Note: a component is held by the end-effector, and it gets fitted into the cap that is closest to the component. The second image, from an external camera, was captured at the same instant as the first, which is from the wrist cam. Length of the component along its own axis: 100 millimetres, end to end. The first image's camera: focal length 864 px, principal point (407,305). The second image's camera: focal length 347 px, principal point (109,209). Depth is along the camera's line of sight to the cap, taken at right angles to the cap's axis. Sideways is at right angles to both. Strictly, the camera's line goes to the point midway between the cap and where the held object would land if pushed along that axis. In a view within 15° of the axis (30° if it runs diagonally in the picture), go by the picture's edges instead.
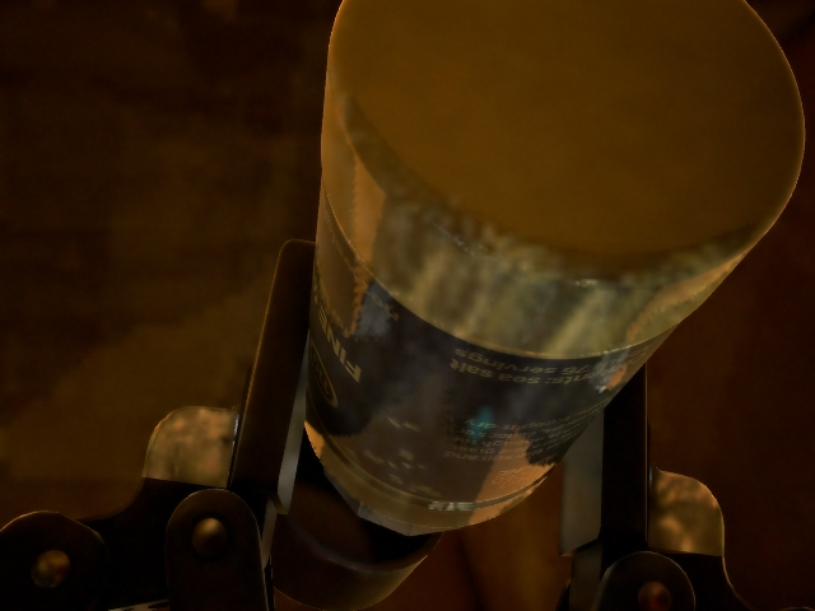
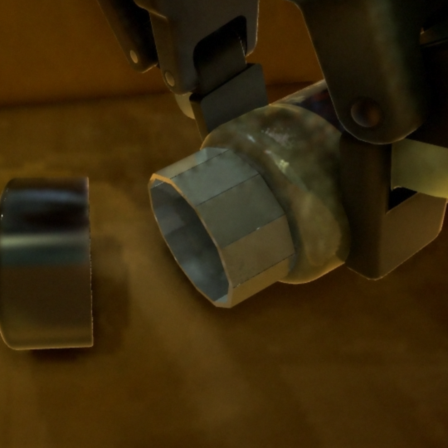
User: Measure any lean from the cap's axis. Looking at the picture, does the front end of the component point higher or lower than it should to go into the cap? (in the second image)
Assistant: lower
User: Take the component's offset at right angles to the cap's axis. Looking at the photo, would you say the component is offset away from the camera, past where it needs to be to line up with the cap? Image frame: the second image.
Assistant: No
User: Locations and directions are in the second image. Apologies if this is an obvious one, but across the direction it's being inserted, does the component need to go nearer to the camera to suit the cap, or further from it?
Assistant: further
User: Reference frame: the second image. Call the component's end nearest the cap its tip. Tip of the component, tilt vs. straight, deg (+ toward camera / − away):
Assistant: 2.8°
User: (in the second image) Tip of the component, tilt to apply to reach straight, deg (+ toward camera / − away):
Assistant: -2.8°
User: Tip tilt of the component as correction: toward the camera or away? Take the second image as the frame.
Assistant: As correction, the tip should be tilted 2.8° away from the camera.
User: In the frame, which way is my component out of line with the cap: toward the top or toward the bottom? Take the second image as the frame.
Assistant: top
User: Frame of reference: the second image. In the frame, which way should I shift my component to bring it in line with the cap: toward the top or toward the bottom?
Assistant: bottom
